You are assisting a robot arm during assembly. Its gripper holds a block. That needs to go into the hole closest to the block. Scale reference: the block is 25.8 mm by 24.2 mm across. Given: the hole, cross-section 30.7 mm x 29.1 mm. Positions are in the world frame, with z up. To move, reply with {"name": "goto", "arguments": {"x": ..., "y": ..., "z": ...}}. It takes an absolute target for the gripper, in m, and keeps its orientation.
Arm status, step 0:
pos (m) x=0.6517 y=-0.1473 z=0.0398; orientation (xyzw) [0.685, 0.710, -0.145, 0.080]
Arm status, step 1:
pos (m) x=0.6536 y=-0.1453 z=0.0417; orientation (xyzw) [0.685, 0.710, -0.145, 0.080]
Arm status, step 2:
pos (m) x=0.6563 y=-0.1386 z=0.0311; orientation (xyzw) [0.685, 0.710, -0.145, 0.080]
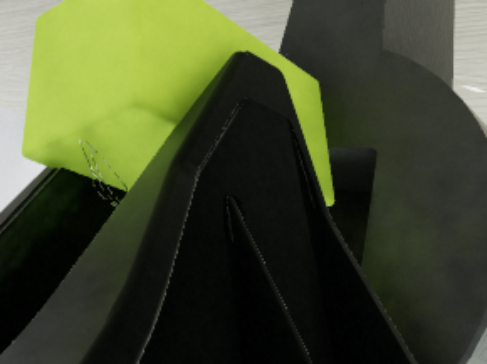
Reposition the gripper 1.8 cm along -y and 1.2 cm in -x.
{"name": "goto", "arguments": {"x": 0.6443, "y": -0.1566, "z": 0.0311}}
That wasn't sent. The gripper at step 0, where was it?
x=0.6517 y=-0.1473 z=0.0398
